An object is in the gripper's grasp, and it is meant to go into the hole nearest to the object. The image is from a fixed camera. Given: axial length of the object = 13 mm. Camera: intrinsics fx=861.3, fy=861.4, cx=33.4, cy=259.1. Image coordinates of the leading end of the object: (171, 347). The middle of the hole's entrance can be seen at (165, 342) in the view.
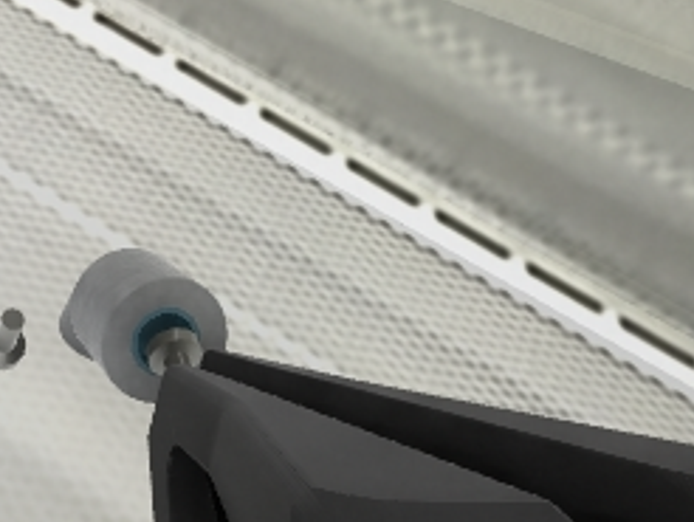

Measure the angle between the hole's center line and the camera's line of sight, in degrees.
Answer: 28.6

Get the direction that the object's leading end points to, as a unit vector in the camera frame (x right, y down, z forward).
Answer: [-0.13, -0.65, 0.75]

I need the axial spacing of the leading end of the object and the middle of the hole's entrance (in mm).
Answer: 2

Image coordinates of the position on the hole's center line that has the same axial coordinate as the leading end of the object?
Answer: (170, 346)

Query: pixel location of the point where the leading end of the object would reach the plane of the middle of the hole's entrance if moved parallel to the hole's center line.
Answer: (167, 342)

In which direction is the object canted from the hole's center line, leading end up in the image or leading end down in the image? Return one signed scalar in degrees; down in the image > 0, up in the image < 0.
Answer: -26.4

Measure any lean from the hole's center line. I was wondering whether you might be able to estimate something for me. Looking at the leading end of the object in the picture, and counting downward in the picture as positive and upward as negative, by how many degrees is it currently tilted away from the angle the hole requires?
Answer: -26.4°

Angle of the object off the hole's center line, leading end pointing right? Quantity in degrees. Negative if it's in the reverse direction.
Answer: 3.1

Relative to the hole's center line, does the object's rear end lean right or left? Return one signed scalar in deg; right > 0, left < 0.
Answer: -3.1

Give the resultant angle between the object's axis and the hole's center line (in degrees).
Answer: 26.6
